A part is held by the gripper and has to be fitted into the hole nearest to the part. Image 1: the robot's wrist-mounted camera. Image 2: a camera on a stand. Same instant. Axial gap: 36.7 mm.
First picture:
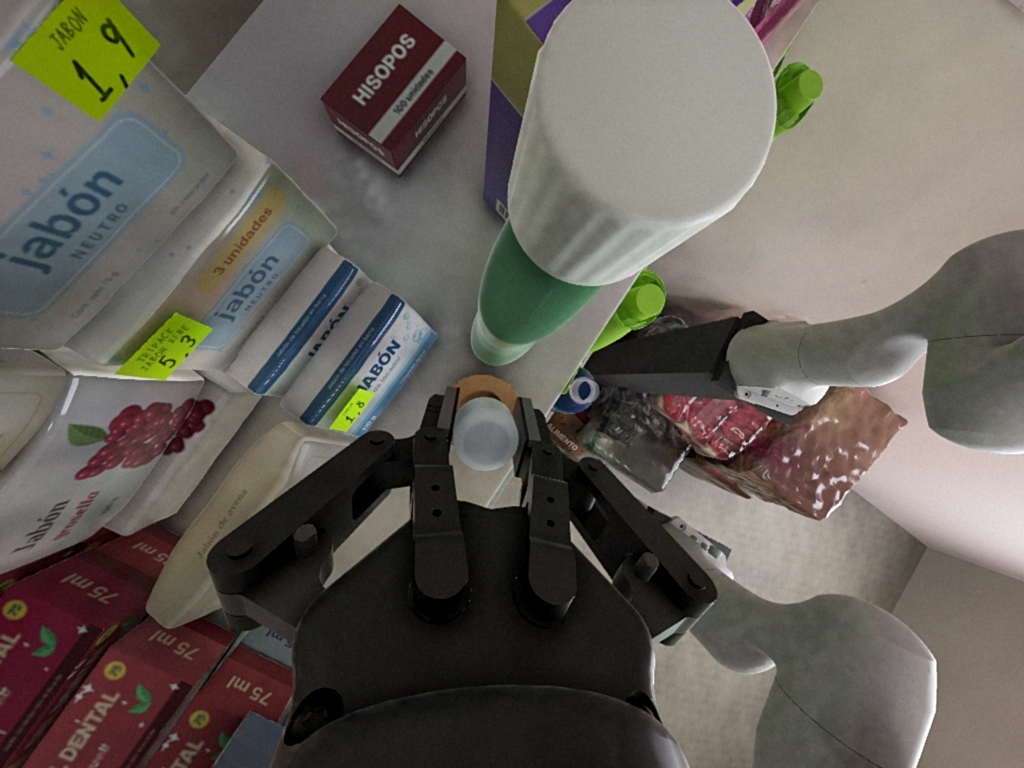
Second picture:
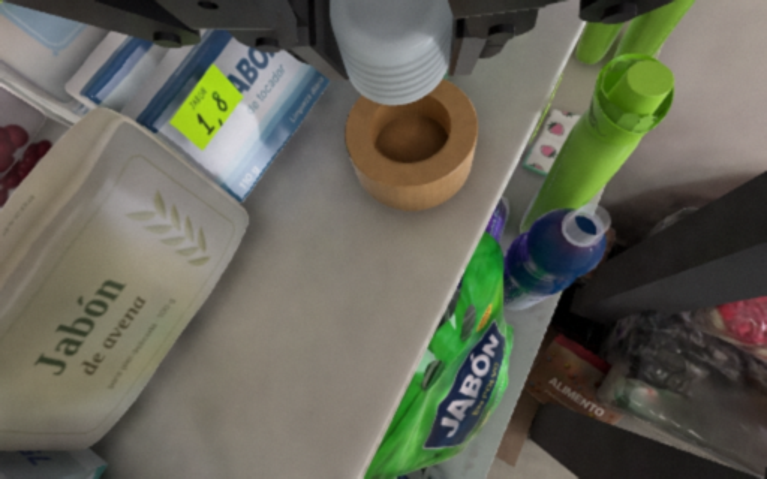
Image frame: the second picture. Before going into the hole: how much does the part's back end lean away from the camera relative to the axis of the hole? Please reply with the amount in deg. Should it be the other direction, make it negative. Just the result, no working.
-12
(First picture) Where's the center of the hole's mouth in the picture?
[482, 415]
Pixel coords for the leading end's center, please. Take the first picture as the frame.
[483, 425]
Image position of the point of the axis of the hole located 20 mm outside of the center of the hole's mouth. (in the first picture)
[484, 419]
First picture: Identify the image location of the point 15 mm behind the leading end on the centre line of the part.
[485, 436]
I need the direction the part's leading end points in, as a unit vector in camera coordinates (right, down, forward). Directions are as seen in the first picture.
[-0.13, -0.22, 0.97]
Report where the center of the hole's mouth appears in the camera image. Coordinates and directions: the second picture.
[409, 126]
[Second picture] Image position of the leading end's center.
[397, 55]
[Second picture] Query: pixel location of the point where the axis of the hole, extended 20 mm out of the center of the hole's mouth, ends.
[406, 90]
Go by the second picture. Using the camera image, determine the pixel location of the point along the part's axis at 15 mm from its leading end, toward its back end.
[391, 18]
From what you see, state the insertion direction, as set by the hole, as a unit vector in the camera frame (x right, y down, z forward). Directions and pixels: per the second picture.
[0.12, 0.31, 0.94]
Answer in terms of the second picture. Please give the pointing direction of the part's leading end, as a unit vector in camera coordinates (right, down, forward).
[0.13, 0.11, 0.99]
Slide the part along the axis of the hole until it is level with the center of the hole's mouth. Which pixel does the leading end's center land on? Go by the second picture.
[405, 130]
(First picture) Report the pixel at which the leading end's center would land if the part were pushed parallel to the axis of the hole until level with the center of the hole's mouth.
[479, 417]
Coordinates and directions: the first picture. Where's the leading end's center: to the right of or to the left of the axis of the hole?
Left
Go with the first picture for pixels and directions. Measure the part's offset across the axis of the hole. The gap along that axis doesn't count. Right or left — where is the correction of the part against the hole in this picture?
Right
